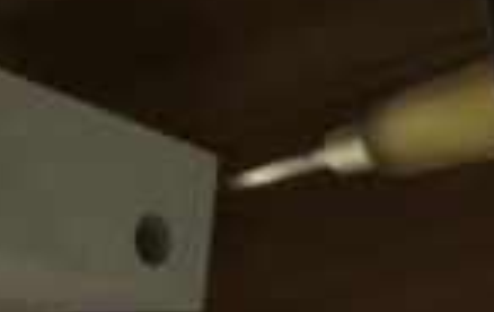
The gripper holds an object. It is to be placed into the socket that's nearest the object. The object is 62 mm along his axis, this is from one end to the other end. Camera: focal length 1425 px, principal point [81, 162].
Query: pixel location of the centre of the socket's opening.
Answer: [153, 240]

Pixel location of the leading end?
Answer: [215, 189]

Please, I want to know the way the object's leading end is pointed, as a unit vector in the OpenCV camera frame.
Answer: [-0.57, 0.20, 0.79]

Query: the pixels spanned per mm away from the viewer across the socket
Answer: 6.5

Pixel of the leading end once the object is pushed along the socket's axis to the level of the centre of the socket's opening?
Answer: [115, 198]

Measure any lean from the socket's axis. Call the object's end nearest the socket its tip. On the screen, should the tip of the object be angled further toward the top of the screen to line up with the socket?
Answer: Yes

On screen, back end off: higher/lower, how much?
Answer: Higher, 7°

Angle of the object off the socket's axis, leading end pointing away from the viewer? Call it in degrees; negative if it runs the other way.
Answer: 9

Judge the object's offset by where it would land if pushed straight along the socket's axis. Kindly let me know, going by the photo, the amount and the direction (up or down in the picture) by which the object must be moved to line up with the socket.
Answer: Down, 5 mm

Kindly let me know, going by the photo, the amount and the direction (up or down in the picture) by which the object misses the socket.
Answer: Up, 5 mm

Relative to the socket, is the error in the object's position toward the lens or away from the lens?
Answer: Toward the lens
